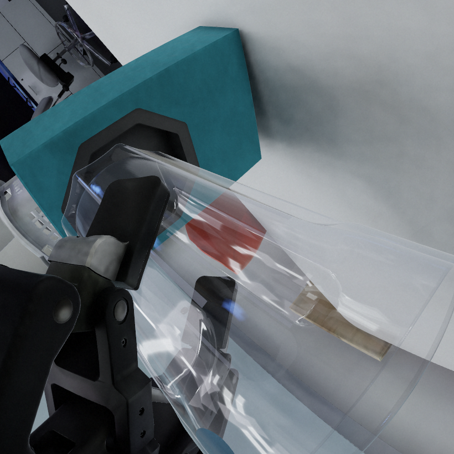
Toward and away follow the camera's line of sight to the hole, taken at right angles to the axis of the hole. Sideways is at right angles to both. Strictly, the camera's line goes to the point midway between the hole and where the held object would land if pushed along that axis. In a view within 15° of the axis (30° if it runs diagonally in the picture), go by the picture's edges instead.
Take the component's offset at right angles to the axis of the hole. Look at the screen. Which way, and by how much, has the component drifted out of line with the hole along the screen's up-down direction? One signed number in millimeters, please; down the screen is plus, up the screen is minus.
+13.0 mm

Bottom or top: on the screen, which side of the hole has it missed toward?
bottom

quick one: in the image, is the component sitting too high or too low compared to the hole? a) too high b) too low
b

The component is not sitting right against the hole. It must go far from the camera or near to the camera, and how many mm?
Far from the camera, by 4.5 mm.

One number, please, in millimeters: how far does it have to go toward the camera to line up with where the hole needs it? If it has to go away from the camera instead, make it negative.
-4.5 mm

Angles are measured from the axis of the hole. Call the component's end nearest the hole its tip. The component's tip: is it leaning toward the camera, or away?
away

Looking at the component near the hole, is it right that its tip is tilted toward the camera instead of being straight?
No
